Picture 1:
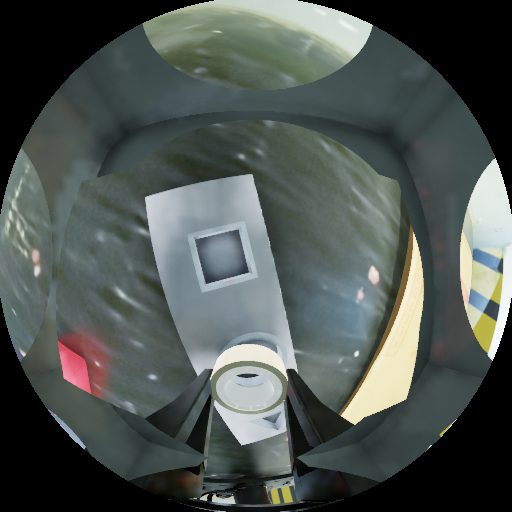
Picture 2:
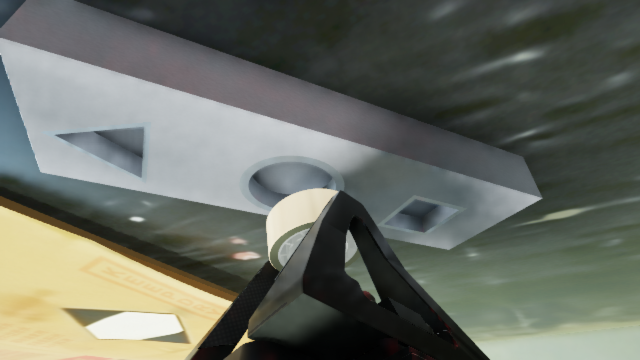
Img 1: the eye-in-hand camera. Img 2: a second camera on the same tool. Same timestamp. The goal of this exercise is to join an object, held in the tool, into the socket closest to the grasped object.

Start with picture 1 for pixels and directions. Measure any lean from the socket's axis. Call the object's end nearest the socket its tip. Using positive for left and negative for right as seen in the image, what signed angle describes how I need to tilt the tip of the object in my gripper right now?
12.8°
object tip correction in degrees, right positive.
-12.8
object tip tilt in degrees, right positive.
12.8
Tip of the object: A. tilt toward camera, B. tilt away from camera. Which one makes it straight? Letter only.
A
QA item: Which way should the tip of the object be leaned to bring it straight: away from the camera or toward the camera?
The tip should be leaned 4.1° toward the camera.
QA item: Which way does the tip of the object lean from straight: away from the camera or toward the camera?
The tip leans 4.1° away from the camera.
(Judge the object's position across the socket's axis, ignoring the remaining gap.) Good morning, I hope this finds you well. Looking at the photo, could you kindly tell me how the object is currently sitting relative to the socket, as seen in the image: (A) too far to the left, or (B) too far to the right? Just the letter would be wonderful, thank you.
A
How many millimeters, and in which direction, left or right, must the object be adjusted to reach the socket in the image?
5.0 mm, right
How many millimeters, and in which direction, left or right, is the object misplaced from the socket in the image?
5.0 mm, left
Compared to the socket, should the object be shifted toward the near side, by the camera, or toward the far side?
Toward the far side, 8.3 mm.
